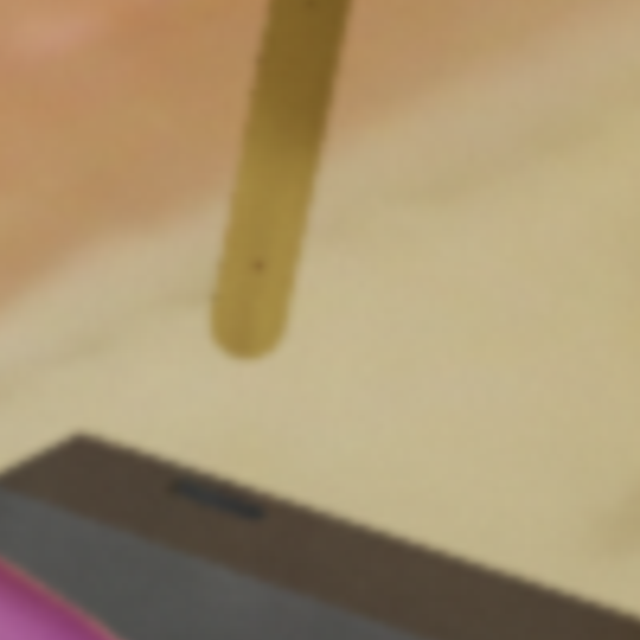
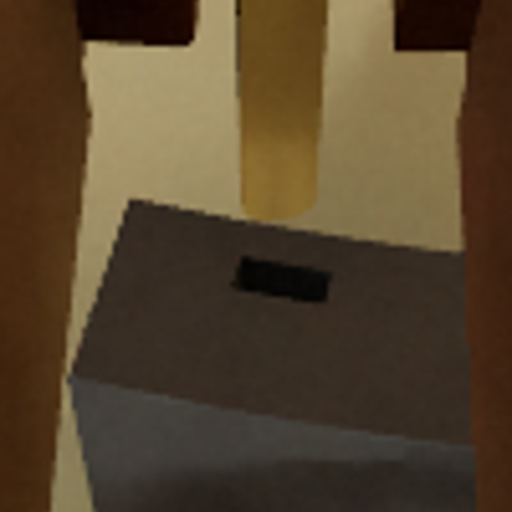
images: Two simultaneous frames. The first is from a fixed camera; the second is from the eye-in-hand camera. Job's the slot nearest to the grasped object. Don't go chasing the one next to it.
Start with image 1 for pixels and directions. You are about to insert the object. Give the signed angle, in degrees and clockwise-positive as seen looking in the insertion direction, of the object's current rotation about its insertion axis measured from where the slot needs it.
-21°
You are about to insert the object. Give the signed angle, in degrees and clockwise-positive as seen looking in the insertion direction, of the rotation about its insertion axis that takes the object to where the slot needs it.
+21°
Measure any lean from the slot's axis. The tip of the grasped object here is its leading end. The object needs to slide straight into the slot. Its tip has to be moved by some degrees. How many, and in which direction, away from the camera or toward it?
8 degrees, toward the camera.
